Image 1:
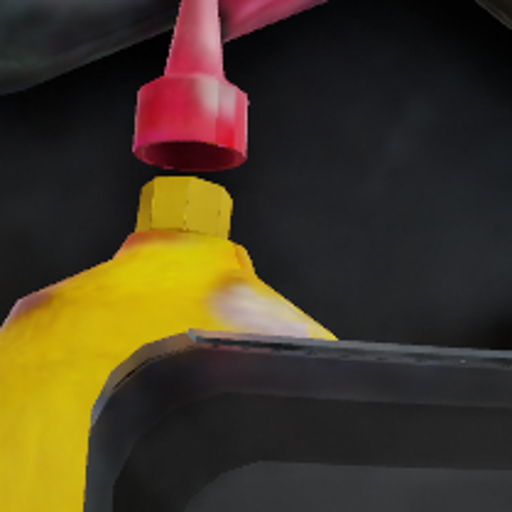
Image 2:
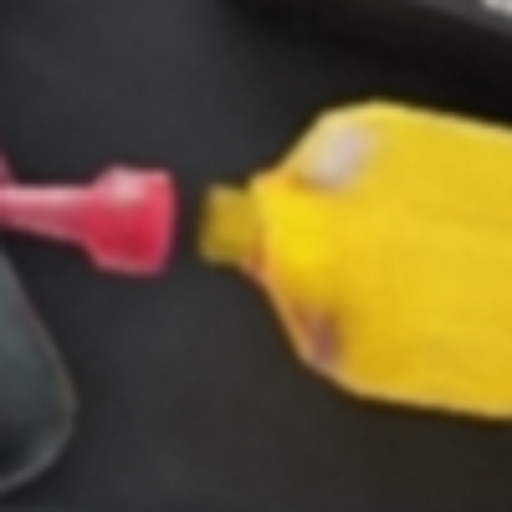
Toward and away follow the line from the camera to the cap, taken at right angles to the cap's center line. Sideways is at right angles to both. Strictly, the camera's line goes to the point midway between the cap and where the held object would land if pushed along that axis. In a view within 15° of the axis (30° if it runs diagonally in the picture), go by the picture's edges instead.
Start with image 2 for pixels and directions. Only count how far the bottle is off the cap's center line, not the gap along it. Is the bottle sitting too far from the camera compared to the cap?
No
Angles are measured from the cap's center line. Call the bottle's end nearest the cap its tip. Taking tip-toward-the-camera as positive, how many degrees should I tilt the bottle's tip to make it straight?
8 degrees
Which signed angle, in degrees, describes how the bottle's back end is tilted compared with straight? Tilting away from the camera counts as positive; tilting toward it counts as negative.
-8°
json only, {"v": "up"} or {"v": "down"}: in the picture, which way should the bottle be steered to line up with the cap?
{"v": "down"}
